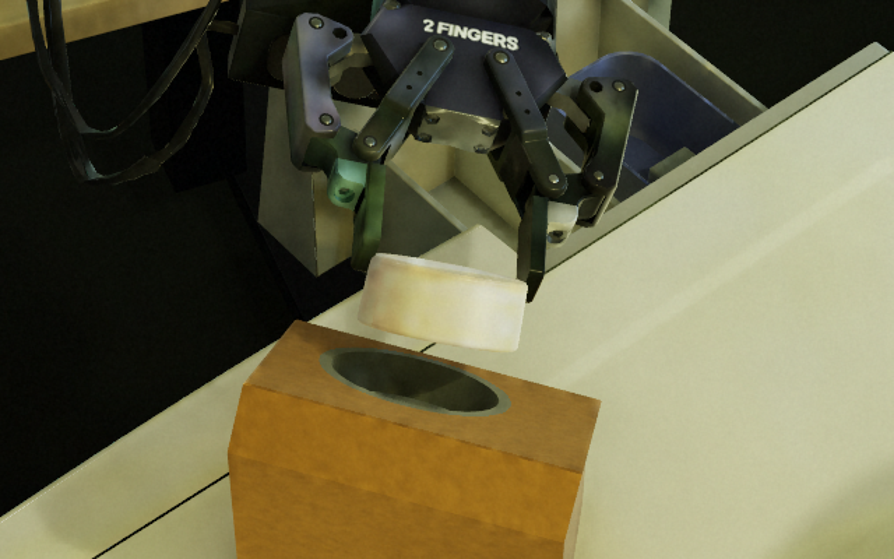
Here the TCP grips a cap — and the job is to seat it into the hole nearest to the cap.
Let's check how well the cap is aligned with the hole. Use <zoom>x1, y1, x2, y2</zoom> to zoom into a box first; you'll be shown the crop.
<zoom>230, 70, 590, 430</zoom>
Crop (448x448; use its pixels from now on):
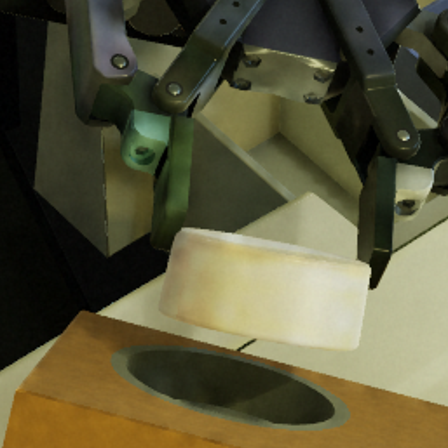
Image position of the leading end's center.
[256, 331]
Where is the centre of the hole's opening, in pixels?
[230, 386]
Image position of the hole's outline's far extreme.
[237, 360]
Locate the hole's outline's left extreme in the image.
[126, 360]
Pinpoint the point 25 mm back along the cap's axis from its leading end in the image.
[272, 251]
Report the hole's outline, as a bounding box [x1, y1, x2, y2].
[125, 350, 334, 424]
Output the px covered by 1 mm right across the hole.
3.3
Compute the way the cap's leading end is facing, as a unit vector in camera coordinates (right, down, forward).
[-0.19, 0.98, 0.06]
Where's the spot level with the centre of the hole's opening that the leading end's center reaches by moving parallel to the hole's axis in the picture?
[243, 387]
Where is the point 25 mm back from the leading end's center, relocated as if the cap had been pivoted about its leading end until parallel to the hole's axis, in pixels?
[276, 253]
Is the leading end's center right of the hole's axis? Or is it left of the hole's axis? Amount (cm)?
right, 0.38 cm
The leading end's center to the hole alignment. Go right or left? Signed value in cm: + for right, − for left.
-0.38
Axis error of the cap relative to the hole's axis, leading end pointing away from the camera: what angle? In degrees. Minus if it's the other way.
-9.5
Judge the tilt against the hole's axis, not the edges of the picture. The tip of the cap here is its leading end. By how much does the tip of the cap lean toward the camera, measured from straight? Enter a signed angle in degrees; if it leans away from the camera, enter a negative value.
9.5°
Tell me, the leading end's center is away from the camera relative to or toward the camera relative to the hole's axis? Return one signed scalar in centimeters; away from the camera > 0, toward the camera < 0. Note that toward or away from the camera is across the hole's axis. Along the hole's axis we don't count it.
0.27
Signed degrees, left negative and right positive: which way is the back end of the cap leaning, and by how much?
-2.7°
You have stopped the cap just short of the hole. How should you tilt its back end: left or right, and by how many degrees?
Right, 2.7°
